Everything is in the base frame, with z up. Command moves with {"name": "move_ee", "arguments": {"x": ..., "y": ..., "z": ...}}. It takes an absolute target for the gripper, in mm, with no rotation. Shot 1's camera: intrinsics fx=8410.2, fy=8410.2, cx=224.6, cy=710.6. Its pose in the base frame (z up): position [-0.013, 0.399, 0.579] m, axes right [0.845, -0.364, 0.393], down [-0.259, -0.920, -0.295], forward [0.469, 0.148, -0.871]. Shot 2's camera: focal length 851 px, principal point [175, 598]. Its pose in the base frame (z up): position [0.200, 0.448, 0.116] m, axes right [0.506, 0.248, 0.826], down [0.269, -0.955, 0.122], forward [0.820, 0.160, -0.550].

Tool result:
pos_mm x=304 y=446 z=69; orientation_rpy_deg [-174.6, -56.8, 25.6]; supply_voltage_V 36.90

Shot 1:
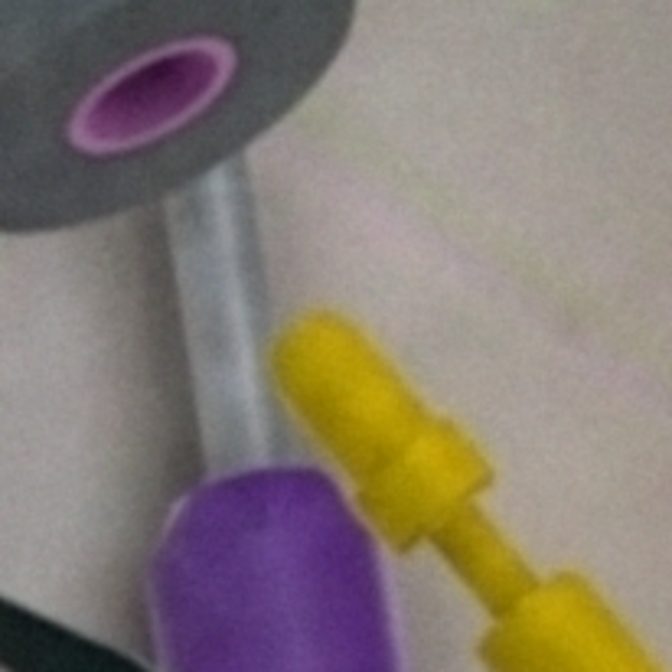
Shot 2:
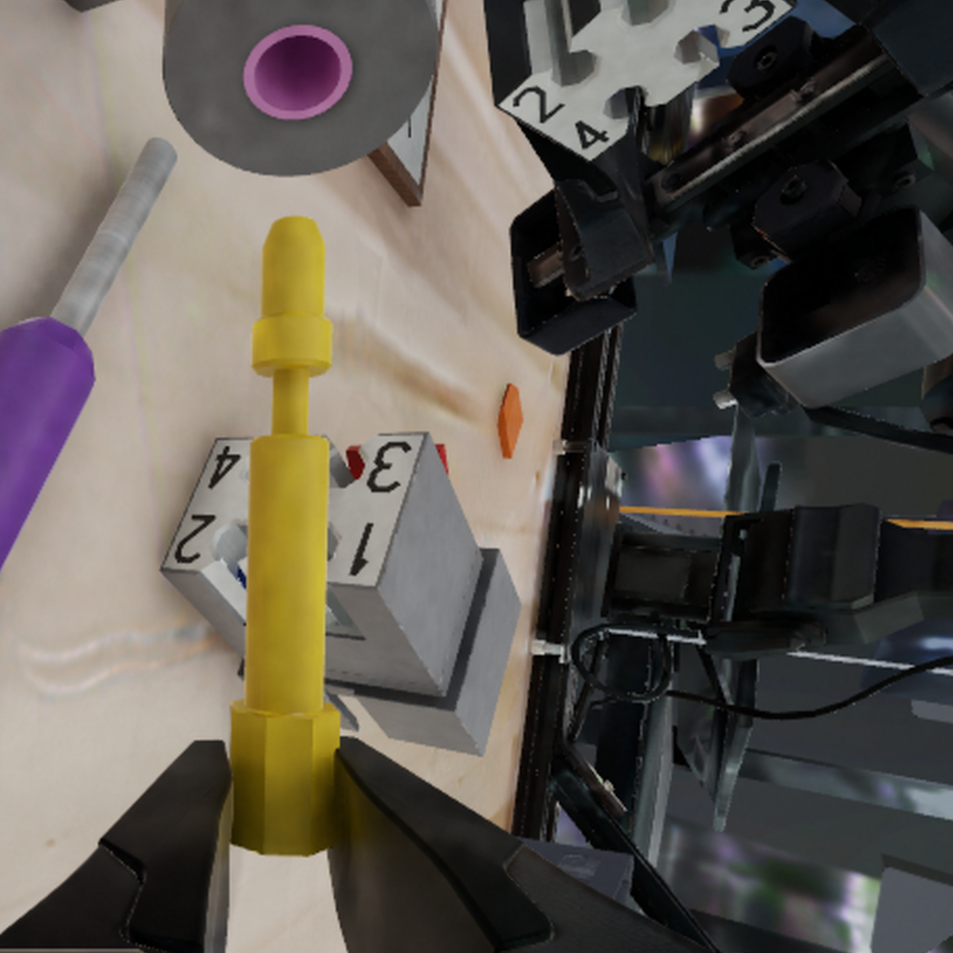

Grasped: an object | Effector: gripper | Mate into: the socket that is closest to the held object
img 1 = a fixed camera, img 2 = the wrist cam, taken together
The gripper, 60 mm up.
{"name": "move_ee", "arguments": {"x": 304, "y": 446, "z": 129}}
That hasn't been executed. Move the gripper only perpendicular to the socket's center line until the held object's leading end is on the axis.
{"name": "move_ee", "arguments": {"x": 303, "y": 446, "z": 70}}
